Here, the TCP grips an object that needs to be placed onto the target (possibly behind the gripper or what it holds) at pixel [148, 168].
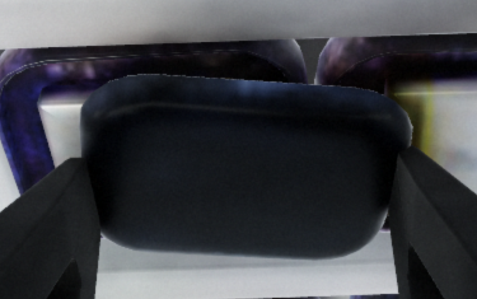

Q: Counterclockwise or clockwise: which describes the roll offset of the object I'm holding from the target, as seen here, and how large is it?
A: Clockwise, 9°.
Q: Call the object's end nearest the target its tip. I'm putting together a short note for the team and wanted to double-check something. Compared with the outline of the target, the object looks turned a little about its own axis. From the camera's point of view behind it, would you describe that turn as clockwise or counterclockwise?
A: Clockwise
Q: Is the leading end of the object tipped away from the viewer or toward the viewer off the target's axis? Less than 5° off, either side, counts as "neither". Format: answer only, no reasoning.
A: toward
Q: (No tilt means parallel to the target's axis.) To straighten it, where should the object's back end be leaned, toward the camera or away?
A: It should be leaned toward the camera.
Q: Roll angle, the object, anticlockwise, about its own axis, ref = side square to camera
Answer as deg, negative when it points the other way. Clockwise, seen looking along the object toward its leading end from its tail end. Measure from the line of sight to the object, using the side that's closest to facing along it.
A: -4
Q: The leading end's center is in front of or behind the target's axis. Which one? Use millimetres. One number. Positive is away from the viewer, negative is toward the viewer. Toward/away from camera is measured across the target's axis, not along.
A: -4.2
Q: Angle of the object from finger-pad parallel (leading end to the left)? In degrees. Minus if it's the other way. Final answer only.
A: -1
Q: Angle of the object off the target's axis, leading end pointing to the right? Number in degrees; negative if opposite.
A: -1
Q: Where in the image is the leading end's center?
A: [242, 172]
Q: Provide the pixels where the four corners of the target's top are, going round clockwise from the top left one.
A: [33, 104], [237, 95], [250, 224], [69, 232]
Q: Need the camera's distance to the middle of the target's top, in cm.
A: 12.6 cm
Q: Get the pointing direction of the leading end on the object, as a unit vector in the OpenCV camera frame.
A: [-0.01, -0.69, 0.73]
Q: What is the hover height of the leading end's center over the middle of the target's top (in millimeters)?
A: 3.6
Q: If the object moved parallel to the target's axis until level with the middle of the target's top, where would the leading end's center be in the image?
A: [242, 155]
